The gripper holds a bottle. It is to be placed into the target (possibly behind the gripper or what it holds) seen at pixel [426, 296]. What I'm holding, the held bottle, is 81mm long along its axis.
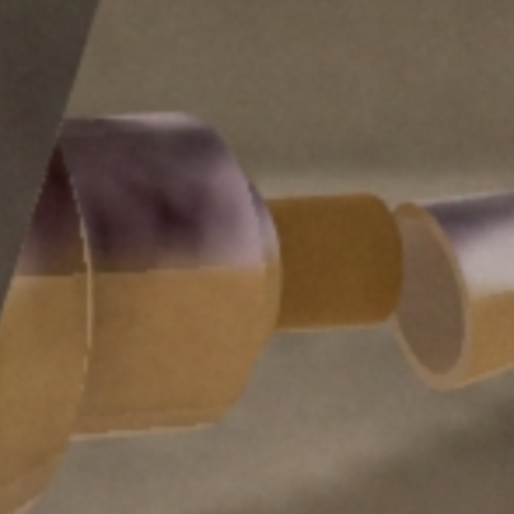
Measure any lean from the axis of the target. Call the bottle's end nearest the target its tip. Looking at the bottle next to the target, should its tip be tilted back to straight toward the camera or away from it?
Its tip should be tilted back toward the camera.
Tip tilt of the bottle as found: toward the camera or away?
As found, the tip is tilted 6° away from the camera.
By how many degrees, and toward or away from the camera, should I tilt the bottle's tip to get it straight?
6 degrees, toward the camera.
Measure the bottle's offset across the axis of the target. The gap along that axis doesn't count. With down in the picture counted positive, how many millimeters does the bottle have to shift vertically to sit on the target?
2.7 mm
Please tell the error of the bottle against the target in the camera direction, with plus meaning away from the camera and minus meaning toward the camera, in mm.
+4.3 mm
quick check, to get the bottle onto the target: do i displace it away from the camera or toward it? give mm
toward the camera, 4.3 mm
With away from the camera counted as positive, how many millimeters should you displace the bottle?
-4.3 mm
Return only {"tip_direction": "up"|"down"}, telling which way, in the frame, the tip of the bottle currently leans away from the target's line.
{"tip_direction": "down"}
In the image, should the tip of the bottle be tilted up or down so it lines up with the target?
up
